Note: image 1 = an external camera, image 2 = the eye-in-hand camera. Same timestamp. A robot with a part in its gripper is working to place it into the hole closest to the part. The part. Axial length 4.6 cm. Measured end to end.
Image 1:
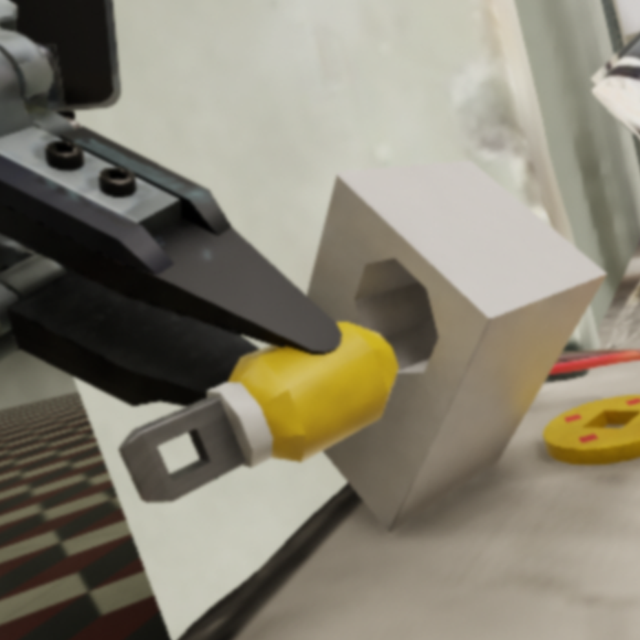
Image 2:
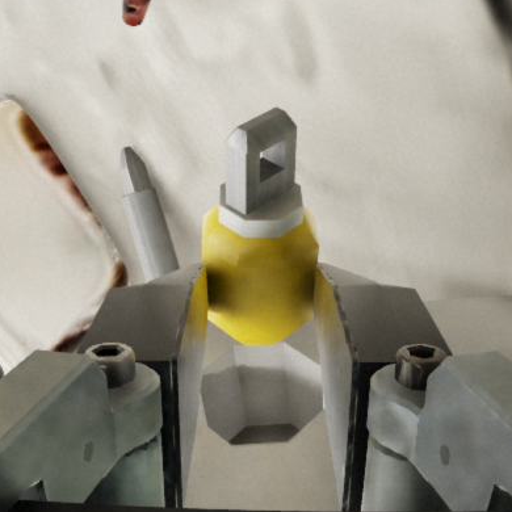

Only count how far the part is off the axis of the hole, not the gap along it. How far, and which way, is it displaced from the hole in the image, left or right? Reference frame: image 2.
1 mm right

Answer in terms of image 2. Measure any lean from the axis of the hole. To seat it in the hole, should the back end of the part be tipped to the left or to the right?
left

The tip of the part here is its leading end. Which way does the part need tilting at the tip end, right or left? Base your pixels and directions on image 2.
Right

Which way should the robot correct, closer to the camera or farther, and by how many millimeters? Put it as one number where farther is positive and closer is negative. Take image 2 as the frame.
-8 mm

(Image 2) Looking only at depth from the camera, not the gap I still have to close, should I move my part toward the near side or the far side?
Toward the near side.

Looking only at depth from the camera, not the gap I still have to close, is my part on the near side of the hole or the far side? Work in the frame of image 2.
It's on the far side.
